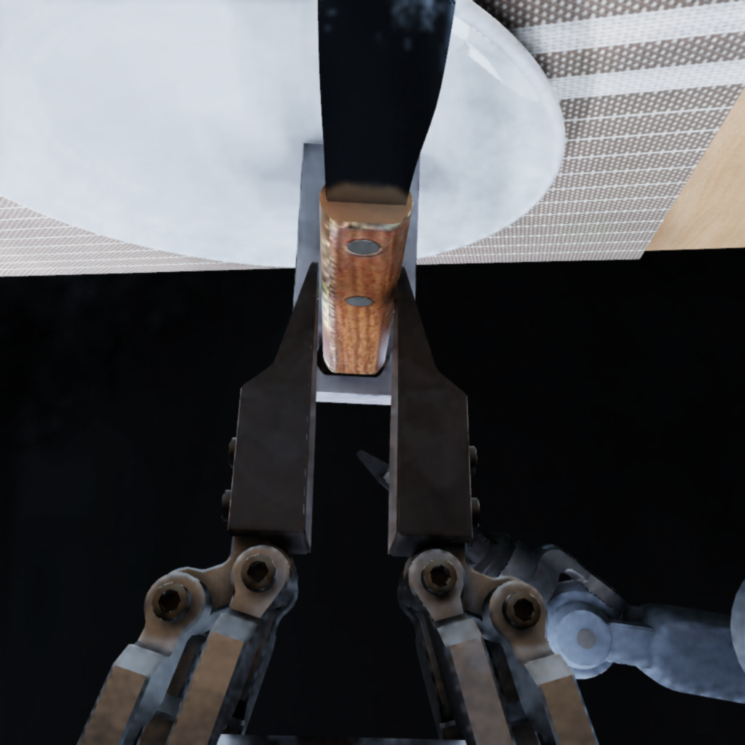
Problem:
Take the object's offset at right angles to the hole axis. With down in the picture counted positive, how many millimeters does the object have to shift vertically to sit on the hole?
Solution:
-3 mm
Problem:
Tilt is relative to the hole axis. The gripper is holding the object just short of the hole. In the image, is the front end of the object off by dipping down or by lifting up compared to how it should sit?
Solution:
down
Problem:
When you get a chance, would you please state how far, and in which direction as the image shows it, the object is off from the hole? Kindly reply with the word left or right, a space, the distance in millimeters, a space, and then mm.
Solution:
right 1 mm
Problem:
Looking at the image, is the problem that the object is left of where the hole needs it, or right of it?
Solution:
It's right of it.
